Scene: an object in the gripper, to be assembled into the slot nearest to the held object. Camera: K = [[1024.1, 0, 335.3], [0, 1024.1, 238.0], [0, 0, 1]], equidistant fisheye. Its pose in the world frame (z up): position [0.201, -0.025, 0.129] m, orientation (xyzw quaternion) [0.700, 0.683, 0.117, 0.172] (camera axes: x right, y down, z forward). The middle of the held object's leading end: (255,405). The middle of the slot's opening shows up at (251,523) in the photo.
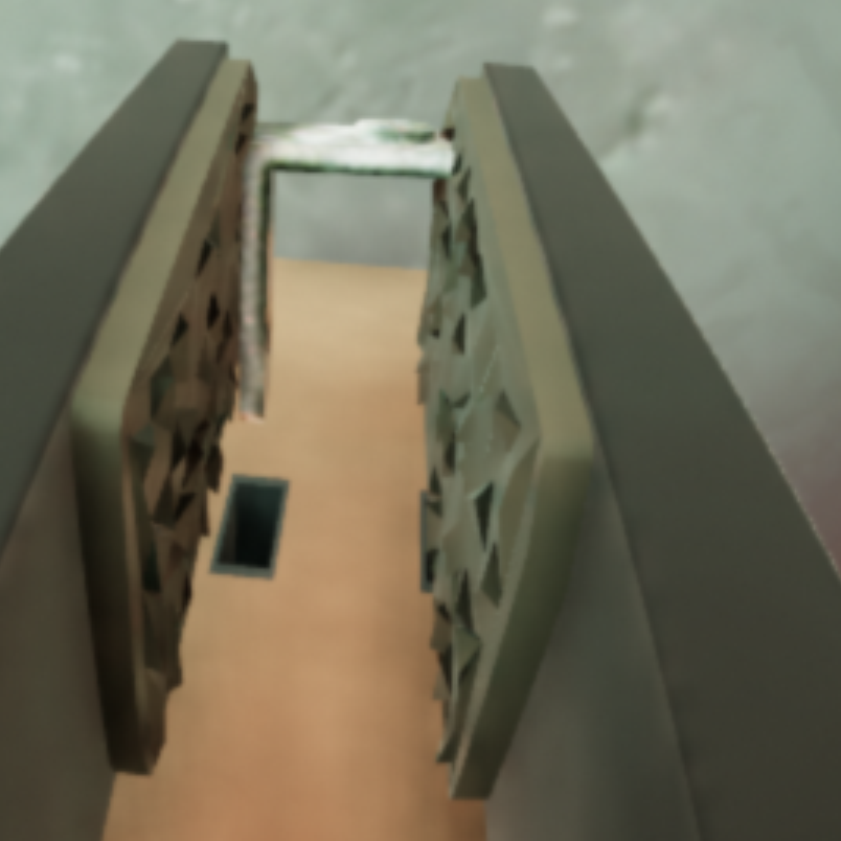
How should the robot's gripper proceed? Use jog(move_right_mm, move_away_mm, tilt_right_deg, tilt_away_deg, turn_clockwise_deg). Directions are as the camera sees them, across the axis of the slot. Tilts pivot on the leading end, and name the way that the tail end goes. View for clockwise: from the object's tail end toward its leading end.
jog(-0.1, 3.1, 0, -8, 3)
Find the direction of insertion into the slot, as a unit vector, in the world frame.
[0.99, -0.10, 0.00]
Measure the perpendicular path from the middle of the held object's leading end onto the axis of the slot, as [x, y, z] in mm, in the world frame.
[0.0, -0.5, -3.1]
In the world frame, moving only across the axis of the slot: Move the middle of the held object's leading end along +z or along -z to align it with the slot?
-z
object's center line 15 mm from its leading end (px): (259,224)
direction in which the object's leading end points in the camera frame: [-0.05, 0.96, 0.28]
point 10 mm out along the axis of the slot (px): (253,434)
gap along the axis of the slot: 1.51 cm
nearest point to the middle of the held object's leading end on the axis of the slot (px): (255,384)
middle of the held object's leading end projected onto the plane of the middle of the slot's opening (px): (252,545)
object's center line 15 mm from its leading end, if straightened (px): (260,234)
